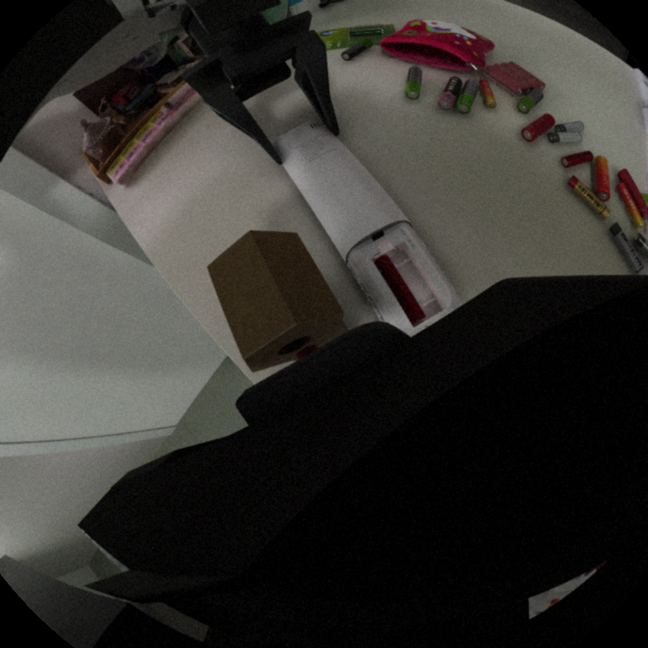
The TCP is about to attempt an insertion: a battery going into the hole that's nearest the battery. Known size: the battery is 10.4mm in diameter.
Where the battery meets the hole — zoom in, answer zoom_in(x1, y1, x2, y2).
zoom_in(270, 320, 370, 420)
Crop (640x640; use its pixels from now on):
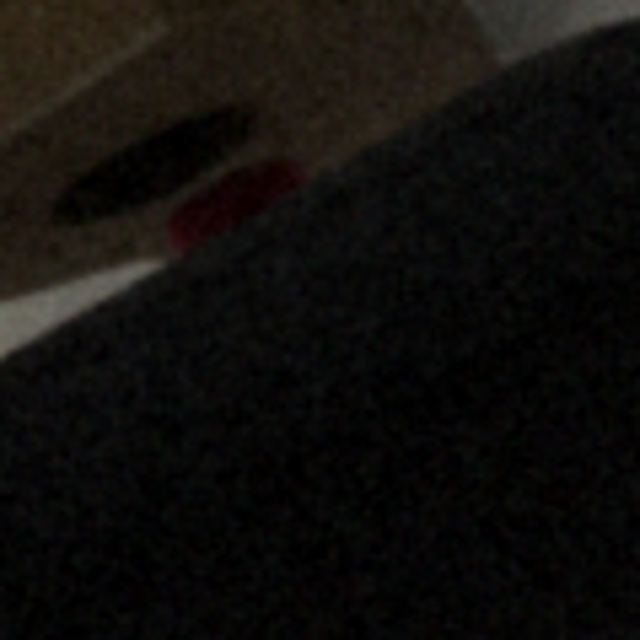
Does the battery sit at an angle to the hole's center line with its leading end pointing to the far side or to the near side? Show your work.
If it were straight, the battery would be seen about 77° from end-on
It's seen about 73° from end-on
Its back end leans 77 - 73 = 4° to the near side, so its leading end points to the far side
Answer: far side
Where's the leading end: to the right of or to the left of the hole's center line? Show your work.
Leading end at (230, 192), hole at (160, 166)
Gap along the axis ≈ 3.3 mm
Pushed straight in, it lands at (207, 149)
Its miss has a component of 50.3 px right
Scale that way ≈ 15.52 px/mm
Offset = 50.3 / 15.52 = 3.2 mm
Answer: right
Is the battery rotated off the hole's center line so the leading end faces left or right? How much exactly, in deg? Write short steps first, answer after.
Leading end at (230, 192)
10 mm back along its center line: (300, 327)
If it were straight, that would be at (301, 329)
The difference has a component of 0.3 px left
At about 15.85 px/mm, that's 0.3 / 15.85 = 0.0 mm
Its back end leans asin(0.0 / 10) = 0° that way
Answer: 0 degrees
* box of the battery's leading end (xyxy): [158, 150, 300, 233]
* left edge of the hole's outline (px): (52, 220)
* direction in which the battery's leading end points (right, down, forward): [-0.46, -0.82, 0.34]
